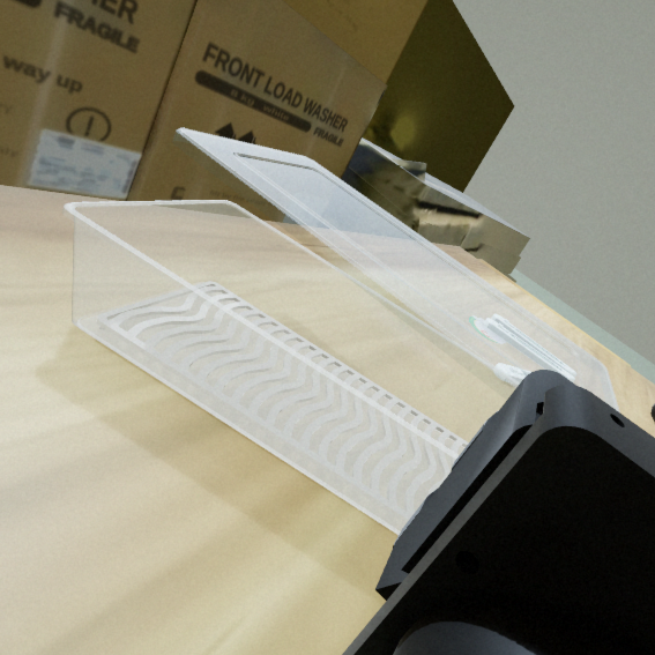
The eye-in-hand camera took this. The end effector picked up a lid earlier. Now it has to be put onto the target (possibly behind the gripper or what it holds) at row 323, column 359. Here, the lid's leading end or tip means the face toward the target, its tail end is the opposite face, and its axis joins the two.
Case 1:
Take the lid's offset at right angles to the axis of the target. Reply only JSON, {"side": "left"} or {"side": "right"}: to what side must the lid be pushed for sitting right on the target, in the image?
{"side": "left"}
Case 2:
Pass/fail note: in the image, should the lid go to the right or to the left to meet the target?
To the left
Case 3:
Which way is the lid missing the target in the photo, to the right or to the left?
It's missing it to the right.
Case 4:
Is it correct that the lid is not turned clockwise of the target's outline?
No
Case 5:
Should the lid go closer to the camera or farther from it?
Closer
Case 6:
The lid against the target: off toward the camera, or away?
away
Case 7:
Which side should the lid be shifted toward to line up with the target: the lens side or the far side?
the lens side
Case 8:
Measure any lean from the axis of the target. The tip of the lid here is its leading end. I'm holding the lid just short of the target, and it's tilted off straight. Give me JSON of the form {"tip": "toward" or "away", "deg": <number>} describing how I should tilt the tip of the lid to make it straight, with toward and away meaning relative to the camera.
{"tip": "toward", "deg": 3}
